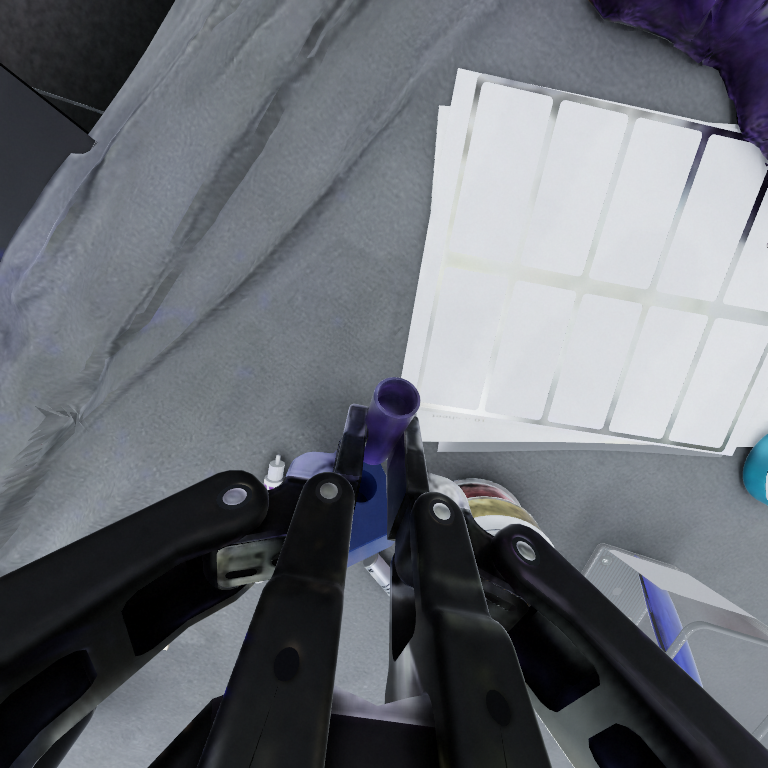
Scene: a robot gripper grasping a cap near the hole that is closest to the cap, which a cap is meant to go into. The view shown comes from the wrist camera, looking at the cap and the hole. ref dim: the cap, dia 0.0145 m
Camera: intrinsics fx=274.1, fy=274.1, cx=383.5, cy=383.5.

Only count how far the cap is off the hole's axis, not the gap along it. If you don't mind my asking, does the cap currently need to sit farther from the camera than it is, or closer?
closer

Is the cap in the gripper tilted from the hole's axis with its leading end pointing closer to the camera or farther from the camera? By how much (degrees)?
Farther, 11 degrees

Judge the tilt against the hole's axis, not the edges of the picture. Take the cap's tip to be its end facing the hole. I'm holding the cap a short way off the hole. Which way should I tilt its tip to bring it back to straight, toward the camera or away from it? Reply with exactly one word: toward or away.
toward

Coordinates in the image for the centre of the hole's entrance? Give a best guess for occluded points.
x=360, y=485

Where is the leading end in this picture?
x=373, y=448

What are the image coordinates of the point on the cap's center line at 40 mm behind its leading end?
x=393, y=404

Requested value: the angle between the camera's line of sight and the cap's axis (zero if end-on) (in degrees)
21 degrees

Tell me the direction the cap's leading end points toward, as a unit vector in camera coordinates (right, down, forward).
[-0.19, 0.53, 0.83]

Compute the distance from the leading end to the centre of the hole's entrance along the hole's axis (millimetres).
33 mm

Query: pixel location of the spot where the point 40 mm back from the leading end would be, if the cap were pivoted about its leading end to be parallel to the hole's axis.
x=394, y=384
